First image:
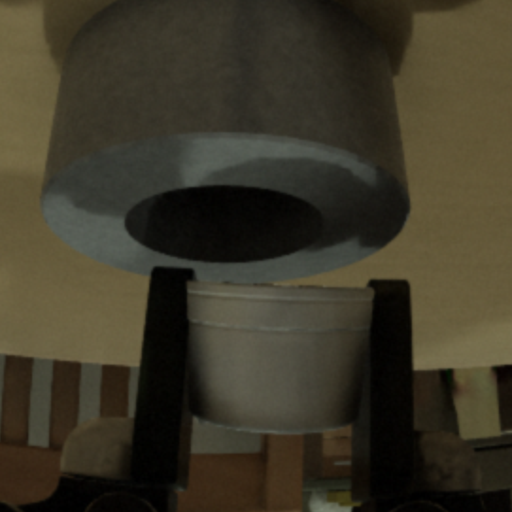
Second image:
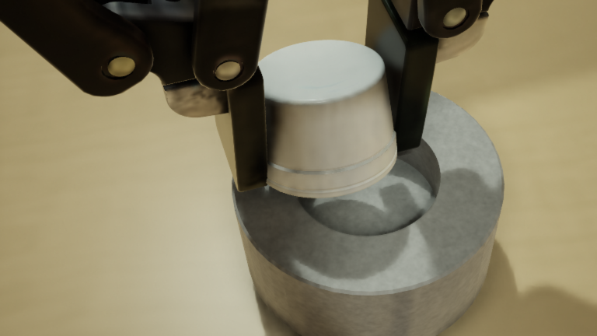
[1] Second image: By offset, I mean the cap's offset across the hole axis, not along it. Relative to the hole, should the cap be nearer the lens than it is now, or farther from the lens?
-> Farther

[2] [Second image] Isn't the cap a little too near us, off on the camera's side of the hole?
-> Yes

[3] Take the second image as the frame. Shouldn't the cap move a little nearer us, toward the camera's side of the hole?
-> No

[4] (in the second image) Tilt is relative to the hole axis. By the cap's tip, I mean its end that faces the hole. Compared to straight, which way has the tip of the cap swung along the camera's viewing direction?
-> Toward the camera

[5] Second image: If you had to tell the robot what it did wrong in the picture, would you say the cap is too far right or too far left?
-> I'd say it's too far left.

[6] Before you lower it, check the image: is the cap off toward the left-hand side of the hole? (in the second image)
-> Yes

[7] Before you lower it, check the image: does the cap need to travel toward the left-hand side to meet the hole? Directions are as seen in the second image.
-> No

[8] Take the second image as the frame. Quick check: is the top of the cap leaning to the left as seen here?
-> Yes.
